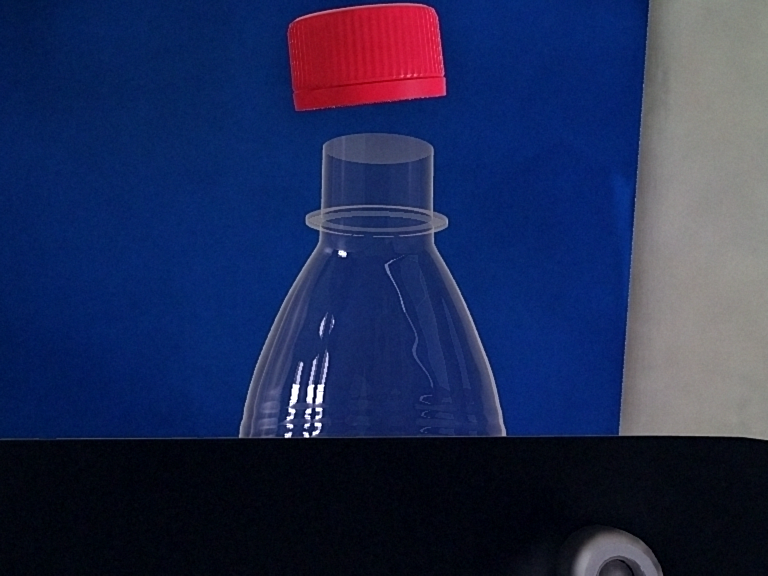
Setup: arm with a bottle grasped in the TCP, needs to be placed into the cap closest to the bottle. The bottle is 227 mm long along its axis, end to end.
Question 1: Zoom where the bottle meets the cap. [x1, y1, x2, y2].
[220, 80, 640, 500]
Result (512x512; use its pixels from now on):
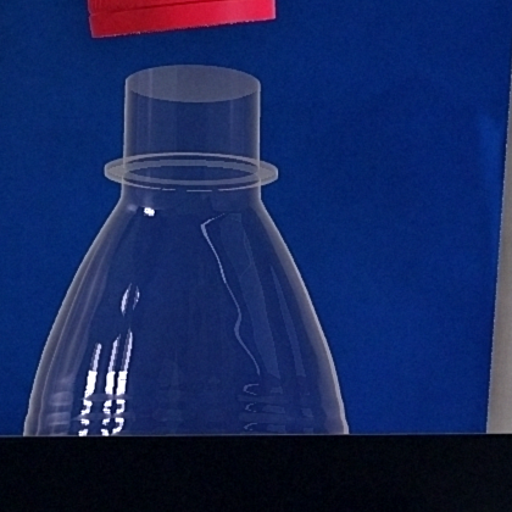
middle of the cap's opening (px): (183, 27)
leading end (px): (192, 84)
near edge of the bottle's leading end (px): (193, 64)
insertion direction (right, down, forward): [-0.10, -0.97, -0.23]
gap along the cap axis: 10.4 mm
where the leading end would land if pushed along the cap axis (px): (187, 27)
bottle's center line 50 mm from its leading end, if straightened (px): (218, 337)
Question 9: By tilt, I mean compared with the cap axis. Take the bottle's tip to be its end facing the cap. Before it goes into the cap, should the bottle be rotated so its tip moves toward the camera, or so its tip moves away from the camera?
It should be rotated so its tip moves toward the camera.
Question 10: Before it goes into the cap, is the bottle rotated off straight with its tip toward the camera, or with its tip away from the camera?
It's rotated with its tip away from the camera.
